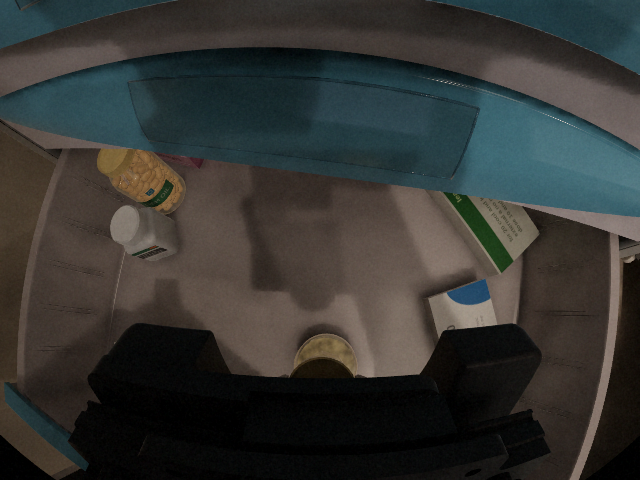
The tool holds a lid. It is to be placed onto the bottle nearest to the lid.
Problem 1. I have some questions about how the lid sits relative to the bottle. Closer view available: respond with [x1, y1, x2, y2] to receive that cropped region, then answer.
[270, 330, 380, 440]
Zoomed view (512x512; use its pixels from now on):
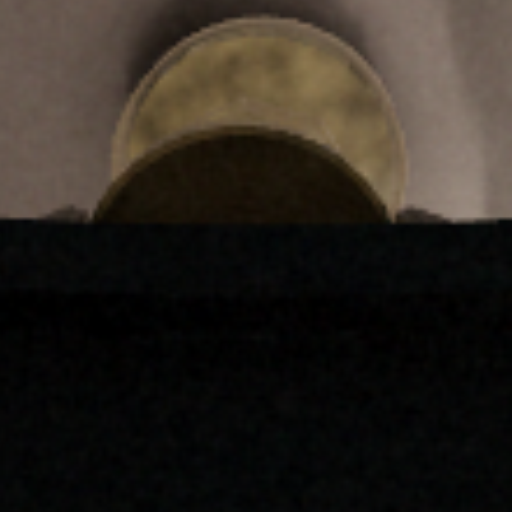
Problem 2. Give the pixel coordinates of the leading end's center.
[239, 267]
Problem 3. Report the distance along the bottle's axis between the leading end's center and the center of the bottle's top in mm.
Hard to tell when looking along the axis: about 26 to 48 mm. A look from the side would help.
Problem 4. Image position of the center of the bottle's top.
[252, 206]
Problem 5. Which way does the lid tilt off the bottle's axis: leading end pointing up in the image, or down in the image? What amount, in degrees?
Down, 5 deg
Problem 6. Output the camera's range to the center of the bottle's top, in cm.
20.7 cm
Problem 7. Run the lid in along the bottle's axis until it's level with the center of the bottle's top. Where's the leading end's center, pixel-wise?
[251, 203]
